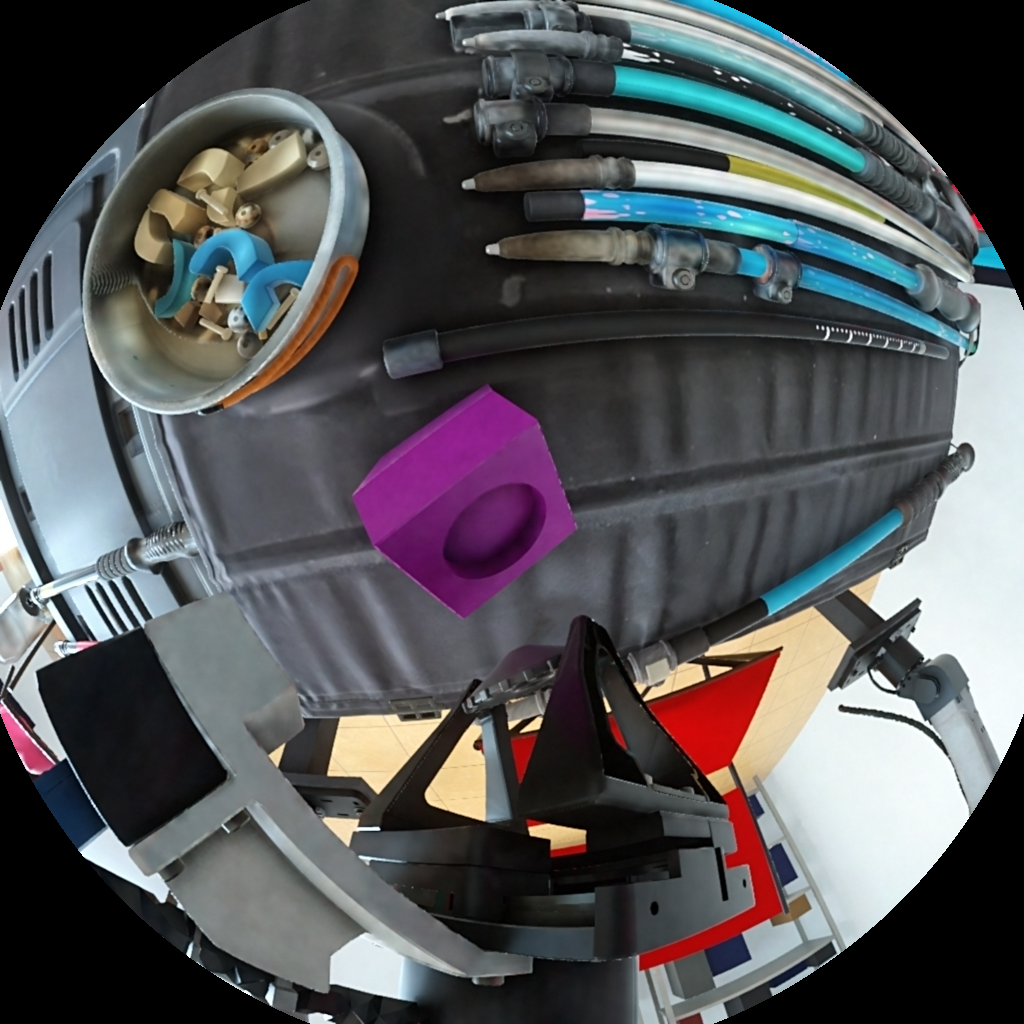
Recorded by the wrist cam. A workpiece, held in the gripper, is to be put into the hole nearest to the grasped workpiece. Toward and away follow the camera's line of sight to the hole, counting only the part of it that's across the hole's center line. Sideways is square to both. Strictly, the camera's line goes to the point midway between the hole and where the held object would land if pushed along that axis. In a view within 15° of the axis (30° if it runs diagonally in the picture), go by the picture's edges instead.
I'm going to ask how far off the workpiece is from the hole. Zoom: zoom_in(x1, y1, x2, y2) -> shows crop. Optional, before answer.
zoom_in(330, 410, 680, 760)
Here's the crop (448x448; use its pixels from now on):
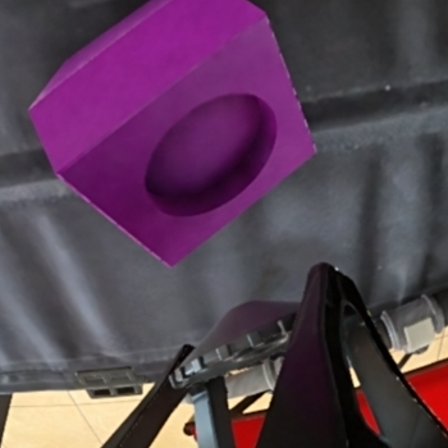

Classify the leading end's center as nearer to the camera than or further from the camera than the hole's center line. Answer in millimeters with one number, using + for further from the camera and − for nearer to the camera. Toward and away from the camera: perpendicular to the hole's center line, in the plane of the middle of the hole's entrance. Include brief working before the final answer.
Leading end at (241, 308), hole at (214, 159)
Gap along the axis ≈ 30.5 mm
Pushed straight in, it lands at (190, 237)
Its miss has a component of 47.3 px further from the camera
Scale that way ≈ 1.91 px/mm
Offset = 47.3 / 1.91 = 24.8 mm
Final answer: 24.8

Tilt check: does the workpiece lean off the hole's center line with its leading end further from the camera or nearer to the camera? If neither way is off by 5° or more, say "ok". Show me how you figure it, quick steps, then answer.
Leading end at (241, 308)
10 mm back along its center line: (255, 338)
If it were straight, that would be at (260, 333)
The difference has a component of 2.0 px further from the camera
At about 1.15 px/mm, that's 2.0 / 1.15 = 1.7 mm
Its back end leans asin(1.7 / 10) = 10° that way, so its leading end points nearer to the camera
Final answer: Nearer

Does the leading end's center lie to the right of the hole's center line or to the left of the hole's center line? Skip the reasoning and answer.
Left

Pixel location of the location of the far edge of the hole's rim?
(237, 195)

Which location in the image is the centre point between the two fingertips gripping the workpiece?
(259, 319)

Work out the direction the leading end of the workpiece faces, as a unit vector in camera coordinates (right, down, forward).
[-0.39, -0.77, 0.51]

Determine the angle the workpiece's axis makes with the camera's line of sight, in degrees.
79°

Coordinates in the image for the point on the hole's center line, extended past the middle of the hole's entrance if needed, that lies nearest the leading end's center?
(277, 231)
